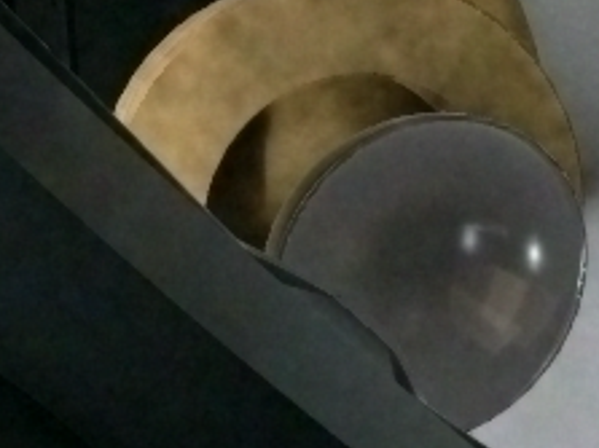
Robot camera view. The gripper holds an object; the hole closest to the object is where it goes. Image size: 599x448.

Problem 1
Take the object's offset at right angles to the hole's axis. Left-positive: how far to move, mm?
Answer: 2 mm

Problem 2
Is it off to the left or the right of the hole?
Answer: right

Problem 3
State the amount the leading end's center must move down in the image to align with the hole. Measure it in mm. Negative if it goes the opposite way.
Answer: -2

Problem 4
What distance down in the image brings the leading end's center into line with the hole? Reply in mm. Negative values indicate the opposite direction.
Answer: -2

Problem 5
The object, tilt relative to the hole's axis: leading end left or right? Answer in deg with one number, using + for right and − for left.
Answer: -5.0

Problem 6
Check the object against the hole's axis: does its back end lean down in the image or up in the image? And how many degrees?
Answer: 5.1° down

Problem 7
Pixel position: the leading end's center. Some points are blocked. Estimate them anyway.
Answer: (373, 238)

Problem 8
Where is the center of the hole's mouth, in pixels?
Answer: (359, 226)

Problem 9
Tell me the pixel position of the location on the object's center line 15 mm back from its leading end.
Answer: (409, 265)

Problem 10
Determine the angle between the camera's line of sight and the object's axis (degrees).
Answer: 27.7

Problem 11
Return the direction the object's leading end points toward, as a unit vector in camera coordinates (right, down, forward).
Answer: [-0.38, -0.20, 0.90]

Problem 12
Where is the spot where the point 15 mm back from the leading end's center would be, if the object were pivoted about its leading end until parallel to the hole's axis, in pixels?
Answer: (401, 257)

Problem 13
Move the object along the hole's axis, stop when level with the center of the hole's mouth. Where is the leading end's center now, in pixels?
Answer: (372, 237)

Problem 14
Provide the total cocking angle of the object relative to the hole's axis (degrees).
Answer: 7.2
